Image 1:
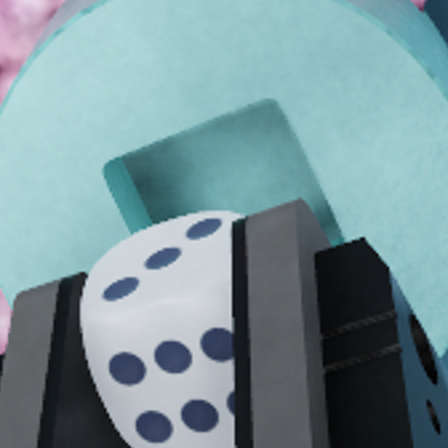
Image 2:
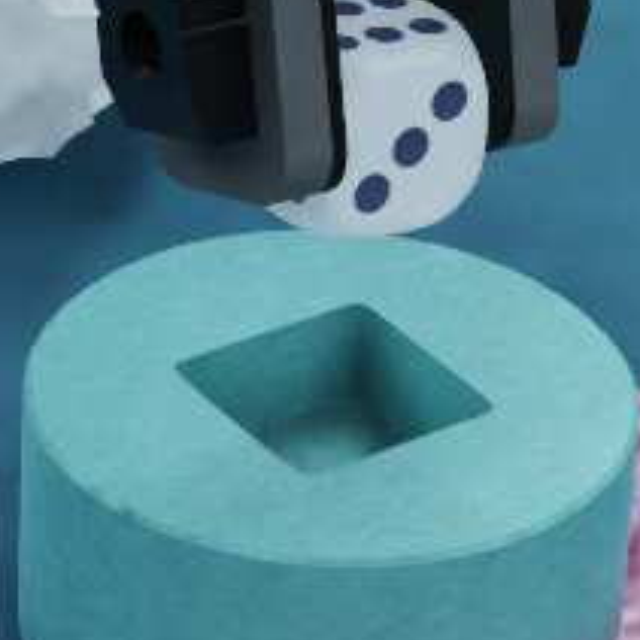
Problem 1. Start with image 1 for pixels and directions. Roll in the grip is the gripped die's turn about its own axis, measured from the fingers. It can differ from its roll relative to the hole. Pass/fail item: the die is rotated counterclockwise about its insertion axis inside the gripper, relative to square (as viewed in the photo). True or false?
False

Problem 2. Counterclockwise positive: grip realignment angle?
+2°

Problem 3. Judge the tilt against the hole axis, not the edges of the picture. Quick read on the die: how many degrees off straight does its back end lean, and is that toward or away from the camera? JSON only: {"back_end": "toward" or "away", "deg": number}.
{"back_end": "away", "deg": 6}

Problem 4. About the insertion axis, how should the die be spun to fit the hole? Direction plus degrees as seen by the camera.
CCW 3°

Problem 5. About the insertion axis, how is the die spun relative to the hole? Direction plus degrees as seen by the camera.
CW 3°

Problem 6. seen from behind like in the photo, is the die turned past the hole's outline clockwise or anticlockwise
clockwise

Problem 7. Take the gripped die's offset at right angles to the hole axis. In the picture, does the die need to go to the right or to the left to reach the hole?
It needs to go to the right.

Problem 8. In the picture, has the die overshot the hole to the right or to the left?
It has overshot to the left.
